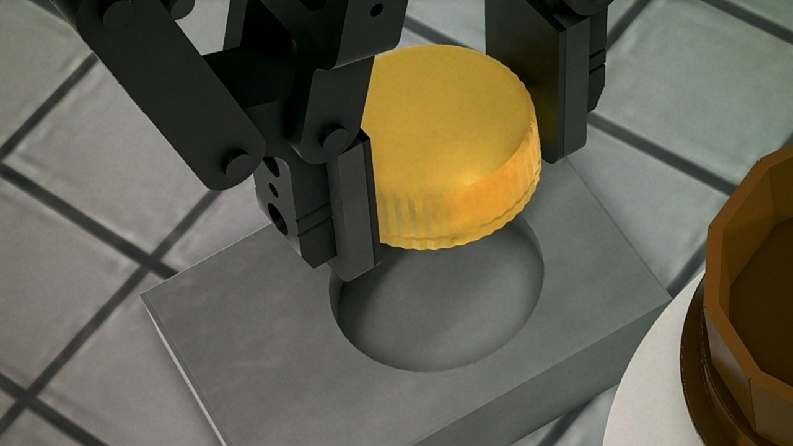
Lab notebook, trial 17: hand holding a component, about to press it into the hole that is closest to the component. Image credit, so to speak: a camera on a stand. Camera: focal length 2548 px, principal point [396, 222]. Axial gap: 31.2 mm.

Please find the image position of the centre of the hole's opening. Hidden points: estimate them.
[435, 277]
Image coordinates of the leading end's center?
[432, 168]
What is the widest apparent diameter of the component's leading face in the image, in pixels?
219 px
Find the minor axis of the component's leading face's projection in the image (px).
159 px
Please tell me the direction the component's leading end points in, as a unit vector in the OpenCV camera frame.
[0.09, 0.66, 0.74]
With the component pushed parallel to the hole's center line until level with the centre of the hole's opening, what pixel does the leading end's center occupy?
[459, 261]
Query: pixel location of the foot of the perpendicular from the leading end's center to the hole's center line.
[406, 185]
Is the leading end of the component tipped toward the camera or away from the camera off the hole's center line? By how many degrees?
toward, 6°
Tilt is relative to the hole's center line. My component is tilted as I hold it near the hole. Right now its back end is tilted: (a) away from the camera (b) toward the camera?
a
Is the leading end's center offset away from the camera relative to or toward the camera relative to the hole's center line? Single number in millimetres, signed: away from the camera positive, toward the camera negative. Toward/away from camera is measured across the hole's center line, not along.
2
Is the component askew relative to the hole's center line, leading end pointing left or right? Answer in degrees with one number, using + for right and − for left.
-7
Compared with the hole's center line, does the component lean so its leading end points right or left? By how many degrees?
left, 7°
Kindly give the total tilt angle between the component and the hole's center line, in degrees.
9°
